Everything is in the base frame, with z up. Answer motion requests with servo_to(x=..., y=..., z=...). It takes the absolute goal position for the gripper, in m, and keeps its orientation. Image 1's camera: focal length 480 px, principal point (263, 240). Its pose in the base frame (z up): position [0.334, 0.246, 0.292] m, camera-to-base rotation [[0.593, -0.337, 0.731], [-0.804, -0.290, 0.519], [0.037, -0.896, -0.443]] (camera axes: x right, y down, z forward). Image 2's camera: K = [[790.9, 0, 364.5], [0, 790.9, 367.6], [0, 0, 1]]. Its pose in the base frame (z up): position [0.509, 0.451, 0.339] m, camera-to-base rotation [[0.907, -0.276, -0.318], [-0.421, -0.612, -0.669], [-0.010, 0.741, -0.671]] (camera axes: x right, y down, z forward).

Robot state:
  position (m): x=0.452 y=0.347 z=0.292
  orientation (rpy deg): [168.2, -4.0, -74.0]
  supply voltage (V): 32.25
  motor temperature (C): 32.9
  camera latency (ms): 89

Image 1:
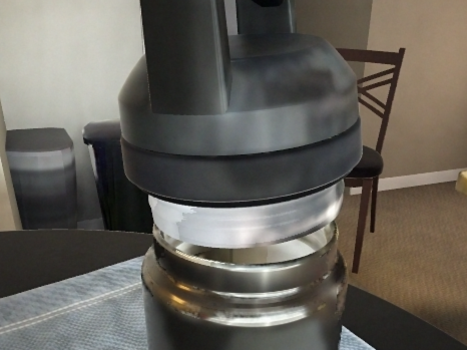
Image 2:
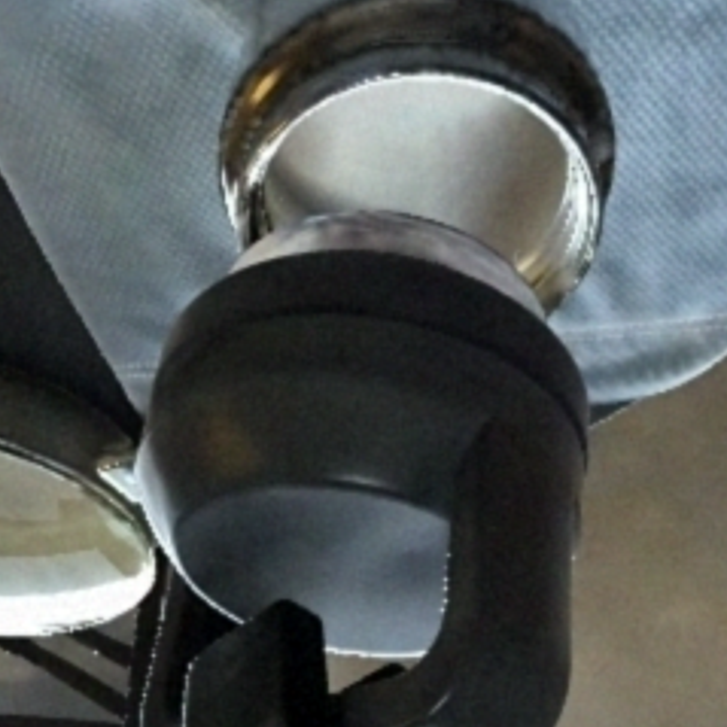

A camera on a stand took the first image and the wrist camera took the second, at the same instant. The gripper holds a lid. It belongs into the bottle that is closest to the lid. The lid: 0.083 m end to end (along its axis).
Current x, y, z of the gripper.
x=0.452 y=0.347 z=0.292
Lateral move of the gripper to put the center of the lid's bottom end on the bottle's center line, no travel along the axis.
servo_to(x=0.465, y=0.357, z=0.292)
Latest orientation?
[168.2, -4.0, -74.0]
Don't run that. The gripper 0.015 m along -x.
servo_to(x=0.437, y=0.347, z=0.292)
